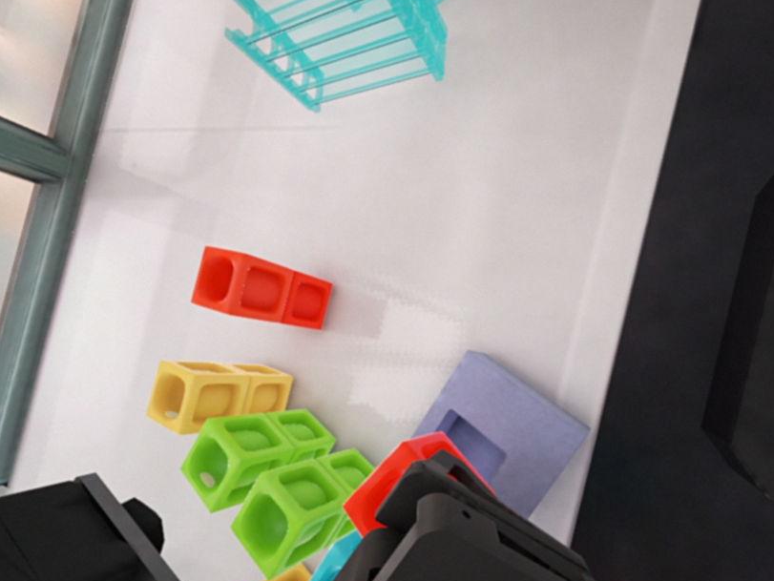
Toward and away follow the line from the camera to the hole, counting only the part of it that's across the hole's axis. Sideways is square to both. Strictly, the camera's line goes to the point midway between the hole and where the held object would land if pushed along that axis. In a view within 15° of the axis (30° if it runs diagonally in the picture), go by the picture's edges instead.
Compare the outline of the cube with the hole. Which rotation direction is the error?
Clockwise
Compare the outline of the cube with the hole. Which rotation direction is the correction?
Counterclockwise
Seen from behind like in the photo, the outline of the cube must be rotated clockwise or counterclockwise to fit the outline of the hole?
counterclockwise
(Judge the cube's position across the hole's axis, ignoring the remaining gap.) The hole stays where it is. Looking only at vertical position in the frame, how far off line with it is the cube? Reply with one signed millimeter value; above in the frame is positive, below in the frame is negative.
-10 mm
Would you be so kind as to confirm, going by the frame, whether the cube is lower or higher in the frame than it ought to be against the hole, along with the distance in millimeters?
Lower, 10 mm
